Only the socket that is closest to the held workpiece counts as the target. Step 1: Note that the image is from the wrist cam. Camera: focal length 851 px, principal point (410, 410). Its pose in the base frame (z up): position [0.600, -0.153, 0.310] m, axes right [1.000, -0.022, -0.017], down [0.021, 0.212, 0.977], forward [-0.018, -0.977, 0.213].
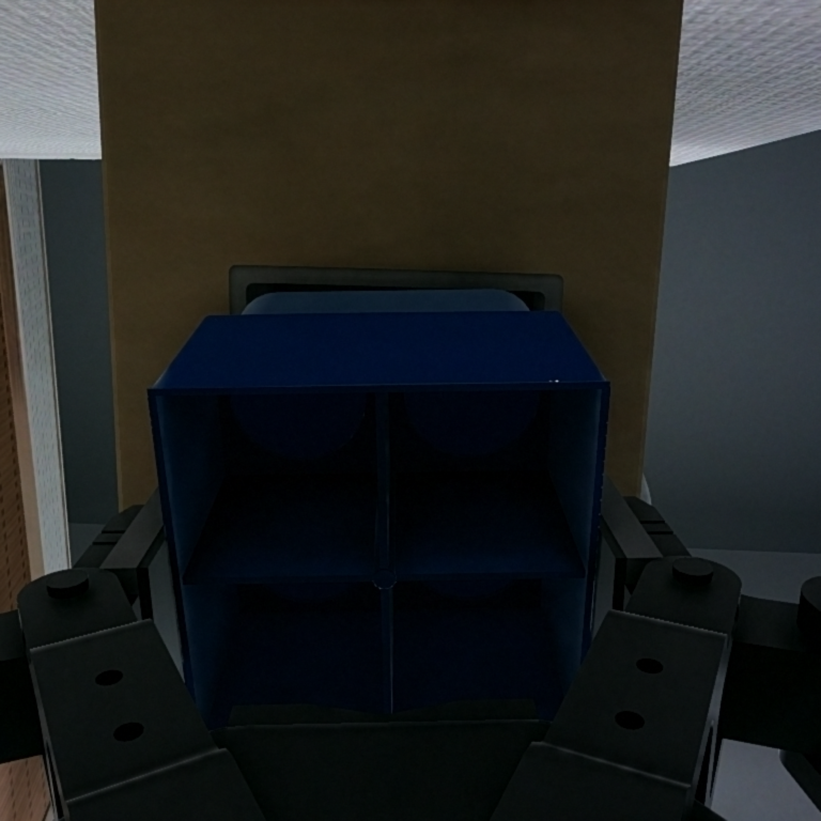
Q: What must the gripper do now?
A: Swing the held workpiece's tail end 4° left and 10° up in the image, pivoting on its leading end. Shift the held workpiece 0.27 cm down in the image. Then slide it straight in.
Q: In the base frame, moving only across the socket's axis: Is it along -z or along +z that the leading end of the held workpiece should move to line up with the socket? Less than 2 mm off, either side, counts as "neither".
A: +z
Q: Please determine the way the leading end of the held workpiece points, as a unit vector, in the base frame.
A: [-0.04, -0.98, -0.17]
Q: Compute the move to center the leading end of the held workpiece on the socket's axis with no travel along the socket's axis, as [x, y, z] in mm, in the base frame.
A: [0.1, 0.0, 2.7]
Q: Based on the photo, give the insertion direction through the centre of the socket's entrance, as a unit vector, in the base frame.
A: [0.04, -1.00, 0.00]
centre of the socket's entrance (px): (391, 433)
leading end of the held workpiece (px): (388, 428)
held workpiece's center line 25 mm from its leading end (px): (387, 481)
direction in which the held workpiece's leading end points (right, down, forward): [-0.02, -0.37, 0.93]
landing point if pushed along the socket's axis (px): (390, 421)
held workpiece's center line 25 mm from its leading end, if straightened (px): (376, 460)
